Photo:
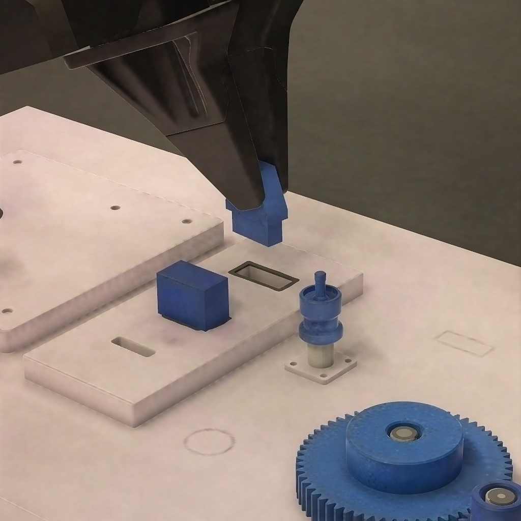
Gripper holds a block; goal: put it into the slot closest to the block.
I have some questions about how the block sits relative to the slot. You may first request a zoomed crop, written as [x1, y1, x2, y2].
[200, 190, 310, 300]
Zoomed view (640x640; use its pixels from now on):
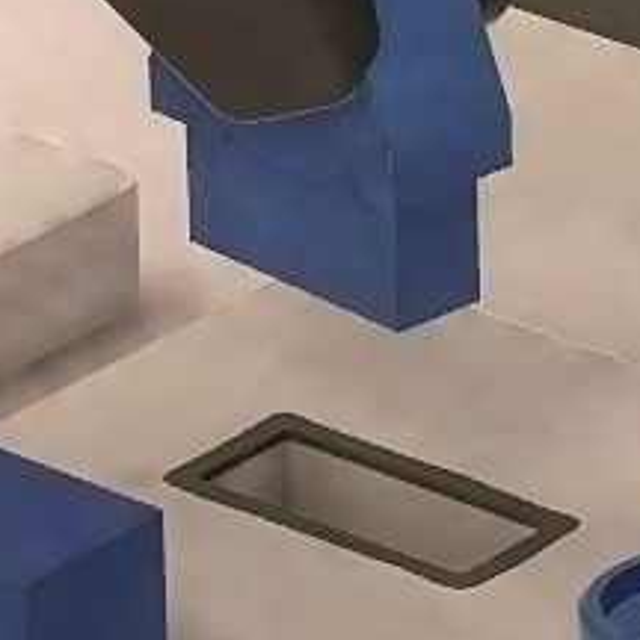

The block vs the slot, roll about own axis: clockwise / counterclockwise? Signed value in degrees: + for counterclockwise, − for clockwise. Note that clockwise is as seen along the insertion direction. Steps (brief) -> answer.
Across its bottom, its midline runs from (292, 287) to (375, 254)
Matched to the slot, that would run from (298, 289) to (369, 252)
So it's rolled about 8° clockwise
So: -8

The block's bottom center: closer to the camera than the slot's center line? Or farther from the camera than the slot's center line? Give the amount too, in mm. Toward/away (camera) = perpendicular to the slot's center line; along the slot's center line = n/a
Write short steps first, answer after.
Bottom at (334, 271), slot at (373, 500)
Gap along the axis ≈ 14.3 mm
Pushed straight in, it lands at (338, 486)
Its miss has a component of 14.9 px farther from the camera
Scale that way ≈ 7.51 px/mm
Offset = 14.9 / 7.51 = 2.0 mm
So: Farther, 2.0 mm

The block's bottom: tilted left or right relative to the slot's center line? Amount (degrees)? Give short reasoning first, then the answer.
Bottom at (334, 271)
10 mm back along its center line: (330, 117)
If it were straight, that would be at (331, 118)
The difference has a component of 1.3 px left
At about 17.03 px/mm, that's 1.3 / 17.03 = 0.1 mm
Its back end leans asin(0.1 / 10) = 1° that way, so its bottom points right
So: Right, 1°

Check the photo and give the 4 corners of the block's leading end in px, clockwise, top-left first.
(188, 240), (270, 208), (481, 301), (399, 335)

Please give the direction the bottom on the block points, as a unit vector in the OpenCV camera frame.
[0.02, 0.90, 0.43]
